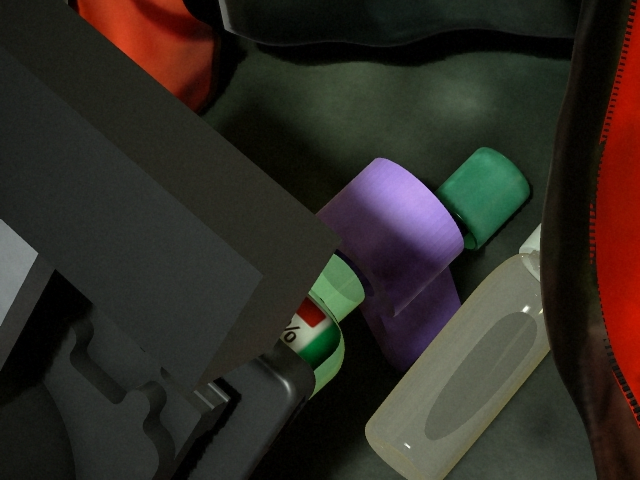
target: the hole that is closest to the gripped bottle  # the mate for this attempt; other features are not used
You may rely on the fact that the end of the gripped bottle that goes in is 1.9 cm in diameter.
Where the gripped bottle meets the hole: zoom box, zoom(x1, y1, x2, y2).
zoom(280, 220, 410, 350)
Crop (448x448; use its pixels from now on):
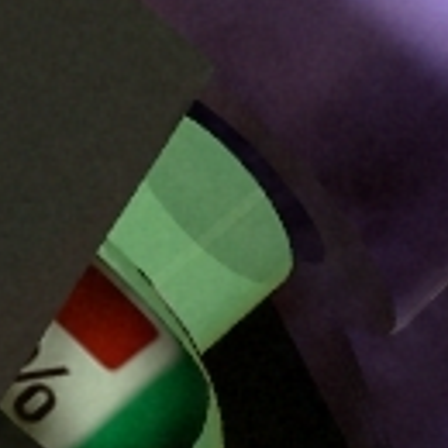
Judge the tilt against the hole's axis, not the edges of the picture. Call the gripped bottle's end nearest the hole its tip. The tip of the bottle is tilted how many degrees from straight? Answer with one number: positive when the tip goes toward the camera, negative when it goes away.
-9°
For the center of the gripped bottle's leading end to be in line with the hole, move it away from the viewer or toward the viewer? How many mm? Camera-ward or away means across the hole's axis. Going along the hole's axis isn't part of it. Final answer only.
4 mm toward
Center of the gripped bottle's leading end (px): (208, 193)
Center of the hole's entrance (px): (239, 175)
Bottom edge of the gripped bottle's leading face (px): (285, 279)
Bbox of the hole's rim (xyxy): [154, 85, 325, 264]
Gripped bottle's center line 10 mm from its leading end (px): (123, 268)
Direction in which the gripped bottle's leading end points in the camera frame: [0.70, -0.60, 0.38]
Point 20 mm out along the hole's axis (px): (65, 340)
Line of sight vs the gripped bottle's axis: 68 degrees
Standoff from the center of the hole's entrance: 2 mm
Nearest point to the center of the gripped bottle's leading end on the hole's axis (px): (222, 191)
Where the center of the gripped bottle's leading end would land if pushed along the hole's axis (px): (224, 177)
